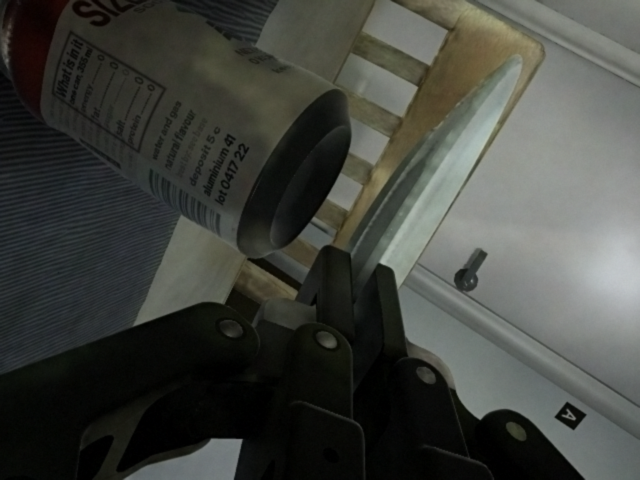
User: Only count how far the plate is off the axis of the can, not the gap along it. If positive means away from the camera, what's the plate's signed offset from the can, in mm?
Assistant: +8.3 mm
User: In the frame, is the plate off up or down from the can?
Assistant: up
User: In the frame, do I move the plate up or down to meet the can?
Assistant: down
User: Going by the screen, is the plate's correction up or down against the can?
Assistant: The correction is down on the screen.
